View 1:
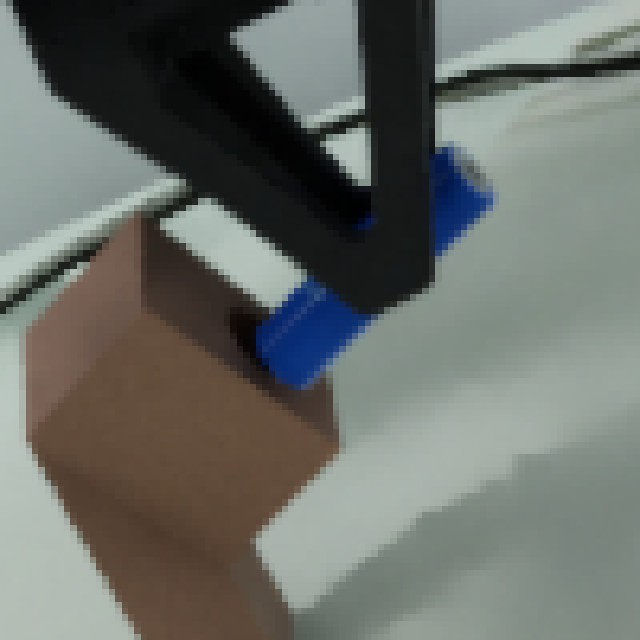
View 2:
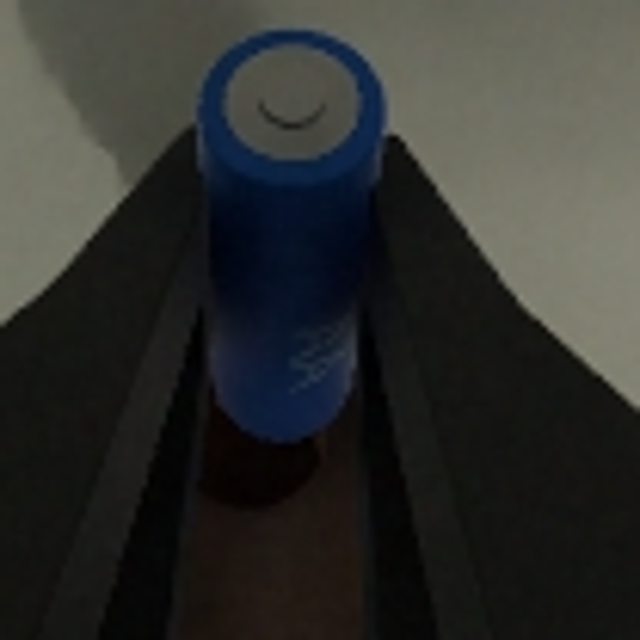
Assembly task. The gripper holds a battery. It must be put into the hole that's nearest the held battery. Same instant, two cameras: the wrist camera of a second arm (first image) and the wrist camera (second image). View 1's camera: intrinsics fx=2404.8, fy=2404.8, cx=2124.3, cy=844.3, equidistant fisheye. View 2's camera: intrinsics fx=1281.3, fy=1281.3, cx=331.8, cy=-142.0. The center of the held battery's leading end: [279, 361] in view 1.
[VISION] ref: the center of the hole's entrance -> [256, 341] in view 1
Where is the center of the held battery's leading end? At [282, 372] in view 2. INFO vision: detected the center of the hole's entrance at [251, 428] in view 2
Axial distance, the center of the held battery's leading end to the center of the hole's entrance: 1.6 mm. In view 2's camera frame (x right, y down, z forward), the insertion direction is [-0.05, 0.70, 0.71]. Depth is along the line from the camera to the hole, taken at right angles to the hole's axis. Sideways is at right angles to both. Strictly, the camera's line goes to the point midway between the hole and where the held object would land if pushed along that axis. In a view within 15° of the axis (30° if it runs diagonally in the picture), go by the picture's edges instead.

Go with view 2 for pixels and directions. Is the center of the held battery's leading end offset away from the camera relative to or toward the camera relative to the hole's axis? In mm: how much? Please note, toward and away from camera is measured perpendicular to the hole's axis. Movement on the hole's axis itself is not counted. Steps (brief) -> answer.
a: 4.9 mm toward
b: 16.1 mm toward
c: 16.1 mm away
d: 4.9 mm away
View 2: leading end at [282, 372], hole at [251, 428]
View 1: leading end at [279, 361], hole at [256, 341]
Let g be the gap along the axis, d the offset away from view 2's camera, and s the offset to the right in view 2
s ≈ 3.0 mm
In view 2 it looks 5.1 mm out along the axis: 0.35 g + 0.94 d - 0.03 s = 5.1
In view 1 it looks 0.9 mm out along the axis: 0.92 g + 0.1 d - 0.37 s = 0.9
Solving: g = 1.7 mm, d = 4.9 mm
Answer: d

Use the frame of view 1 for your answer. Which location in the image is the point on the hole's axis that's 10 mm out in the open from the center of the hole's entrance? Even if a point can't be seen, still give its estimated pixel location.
[293, 304]

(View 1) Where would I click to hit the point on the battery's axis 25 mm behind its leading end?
[374, 266]

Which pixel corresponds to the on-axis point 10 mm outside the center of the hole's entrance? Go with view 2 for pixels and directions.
[251, 387]

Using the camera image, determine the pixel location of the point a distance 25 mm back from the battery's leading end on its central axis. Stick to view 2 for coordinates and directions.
[286, 255]

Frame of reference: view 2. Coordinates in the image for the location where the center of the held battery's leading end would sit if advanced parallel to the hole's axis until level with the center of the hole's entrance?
[282, 379]

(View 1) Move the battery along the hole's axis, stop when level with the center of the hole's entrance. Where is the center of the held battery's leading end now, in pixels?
[273, 367]
